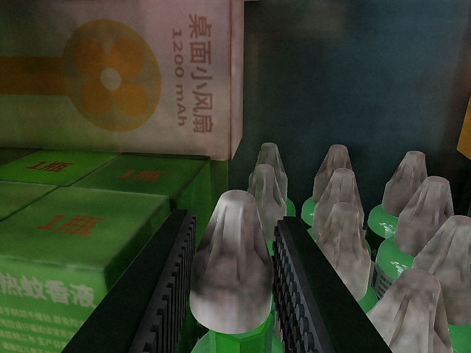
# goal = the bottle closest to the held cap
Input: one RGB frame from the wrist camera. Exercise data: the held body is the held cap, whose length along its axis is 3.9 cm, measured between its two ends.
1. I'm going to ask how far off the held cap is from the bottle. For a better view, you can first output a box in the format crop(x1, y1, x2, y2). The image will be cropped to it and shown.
crop(130, 113, 370, 353)
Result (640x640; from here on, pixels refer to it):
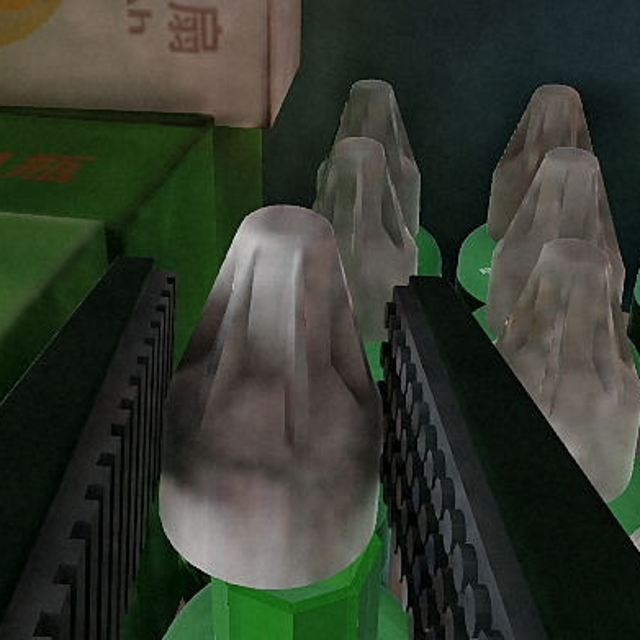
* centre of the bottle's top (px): [295, 540]
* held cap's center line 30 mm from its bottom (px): [282, 293]
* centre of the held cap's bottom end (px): [267, 502]
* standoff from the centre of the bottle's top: 5 mm
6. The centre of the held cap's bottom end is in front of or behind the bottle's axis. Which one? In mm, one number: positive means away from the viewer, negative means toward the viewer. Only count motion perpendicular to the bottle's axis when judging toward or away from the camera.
2
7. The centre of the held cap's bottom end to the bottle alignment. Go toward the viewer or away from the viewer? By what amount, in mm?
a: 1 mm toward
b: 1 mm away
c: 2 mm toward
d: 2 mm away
c
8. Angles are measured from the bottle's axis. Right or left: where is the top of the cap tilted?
right
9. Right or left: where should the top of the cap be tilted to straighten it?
left
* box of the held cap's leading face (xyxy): [159, 432, 375, 590]
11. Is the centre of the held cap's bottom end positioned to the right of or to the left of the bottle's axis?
left
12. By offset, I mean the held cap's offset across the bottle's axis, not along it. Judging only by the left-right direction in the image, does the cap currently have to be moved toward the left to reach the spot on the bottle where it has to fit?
No
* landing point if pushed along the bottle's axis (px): [268, 531]
